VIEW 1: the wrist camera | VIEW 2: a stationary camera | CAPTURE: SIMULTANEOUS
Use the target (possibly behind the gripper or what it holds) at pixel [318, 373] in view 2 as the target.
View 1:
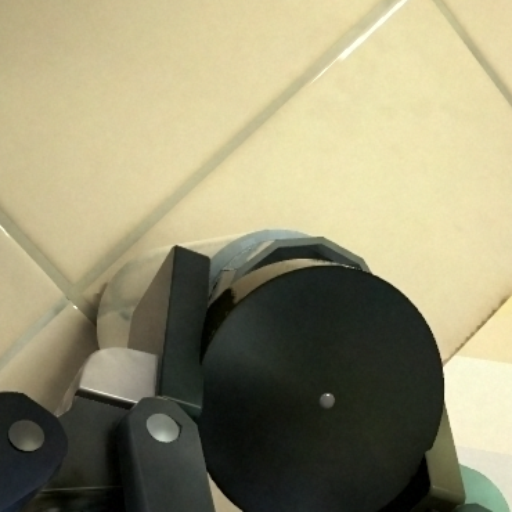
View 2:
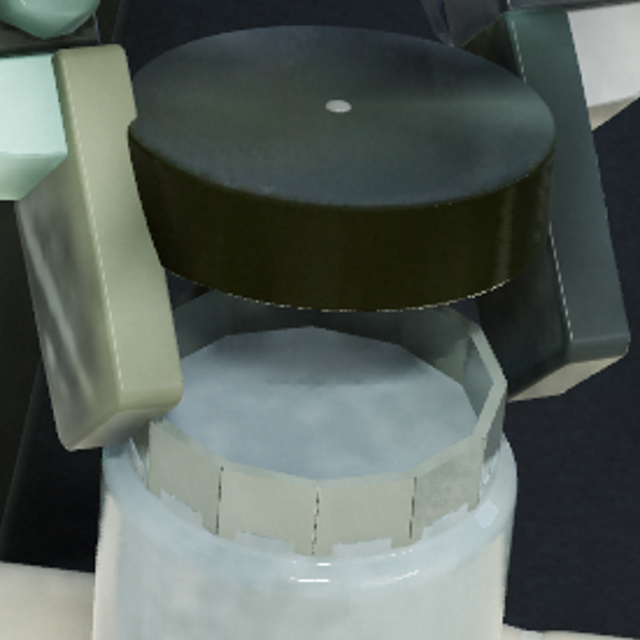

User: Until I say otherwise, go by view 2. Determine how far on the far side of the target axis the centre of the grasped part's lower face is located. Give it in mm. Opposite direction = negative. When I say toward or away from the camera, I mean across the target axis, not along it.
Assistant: 10.9
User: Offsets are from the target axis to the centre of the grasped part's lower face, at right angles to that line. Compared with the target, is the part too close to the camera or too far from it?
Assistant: Too far
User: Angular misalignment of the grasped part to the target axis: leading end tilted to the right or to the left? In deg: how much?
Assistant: Right, 1 degree
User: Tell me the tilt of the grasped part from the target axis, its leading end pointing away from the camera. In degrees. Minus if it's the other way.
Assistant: -10
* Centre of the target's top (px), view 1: (308, 334)
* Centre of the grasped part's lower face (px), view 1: (300, 383)
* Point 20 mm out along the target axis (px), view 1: (360, 338)
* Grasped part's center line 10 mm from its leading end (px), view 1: (321, 397)
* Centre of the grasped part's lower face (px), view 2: (330, 218)
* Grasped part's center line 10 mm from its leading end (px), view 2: (336, 128)
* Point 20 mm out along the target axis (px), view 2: (332, 211)
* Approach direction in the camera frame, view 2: [-0.06, 0.79, 0.61]
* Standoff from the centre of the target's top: 11.5 mm
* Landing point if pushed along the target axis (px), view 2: (322, 310)
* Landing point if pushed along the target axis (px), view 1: (273, 378)
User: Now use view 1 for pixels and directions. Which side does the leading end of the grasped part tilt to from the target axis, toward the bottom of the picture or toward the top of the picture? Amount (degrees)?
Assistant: Up, 9 degrees
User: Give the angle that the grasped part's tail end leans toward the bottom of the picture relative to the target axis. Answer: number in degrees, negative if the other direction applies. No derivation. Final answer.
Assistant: 9
